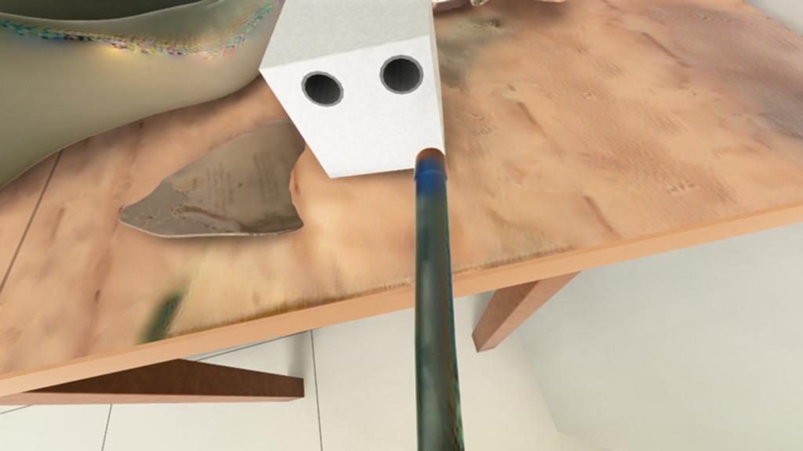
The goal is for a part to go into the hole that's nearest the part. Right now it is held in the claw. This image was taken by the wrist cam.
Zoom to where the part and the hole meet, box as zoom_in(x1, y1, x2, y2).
zoom_in(290, 0, 590, 300)
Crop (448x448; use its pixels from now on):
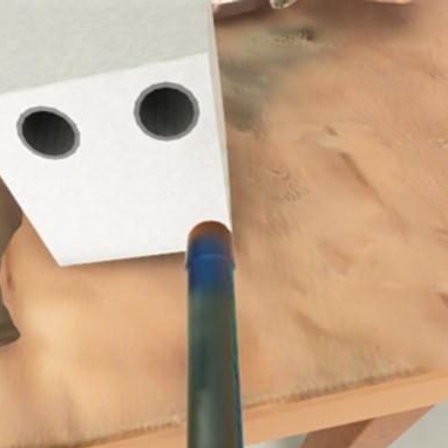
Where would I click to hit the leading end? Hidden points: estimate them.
(209, 231)
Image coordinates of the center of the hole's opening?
(166, 113)
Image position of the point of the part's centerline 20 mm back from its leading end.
(212, 324)
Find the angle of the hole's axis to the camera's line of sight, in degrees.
35
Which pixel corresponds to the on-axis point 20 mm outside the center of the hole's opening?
(164, 179)
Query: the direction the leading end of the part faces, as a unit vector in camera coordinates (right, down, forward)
[0.02, -0.87, 0.49]
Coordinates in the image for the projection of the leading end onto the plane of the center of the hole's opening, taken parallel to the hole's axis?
(205, 121)
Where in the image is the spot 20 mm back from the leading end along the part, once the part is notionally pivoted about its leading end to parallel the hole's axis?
(212, 324)
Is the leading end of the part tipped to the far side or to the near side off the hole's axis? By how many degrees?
0°
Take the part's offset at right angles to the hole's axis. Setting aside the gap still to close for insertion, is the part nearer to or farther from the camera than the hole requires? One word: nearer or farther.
farther
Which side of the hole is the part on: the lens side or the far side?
the far side
